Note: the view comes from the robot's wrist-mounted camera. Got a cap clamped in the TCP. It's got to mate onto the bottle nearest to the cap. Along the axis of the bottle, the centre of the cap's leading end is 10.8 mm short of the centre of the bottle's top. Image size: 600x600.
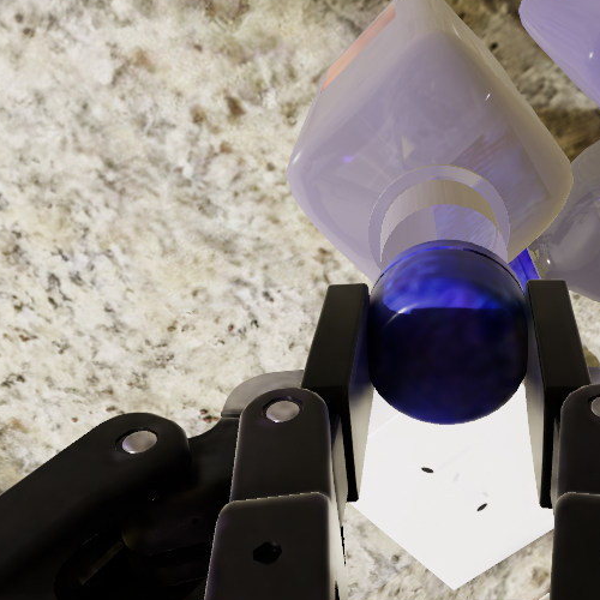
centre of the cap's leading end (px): [446, 310]
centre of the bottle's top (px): [444, 264]
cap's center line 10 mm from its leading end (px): [446, 337]
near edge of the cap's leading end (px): [433, 239]
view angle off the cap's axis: 29°
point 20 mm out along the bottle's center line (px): [452, 309]
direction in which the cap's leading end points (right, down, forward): [0.09, -0.50, 0.86]
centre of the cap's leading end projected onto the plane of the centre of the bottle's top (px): [442, 287]
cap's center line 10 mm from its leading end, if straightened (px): [451, 336]
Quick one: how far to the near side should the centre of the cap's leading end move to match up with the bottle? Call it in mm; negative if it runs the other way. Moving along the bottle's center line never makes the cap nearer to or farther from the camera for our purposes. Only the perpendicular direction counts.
4.9
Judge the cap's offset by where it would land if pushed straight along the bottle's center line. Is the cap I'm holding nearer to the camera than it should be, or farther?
It's farther than it should be.
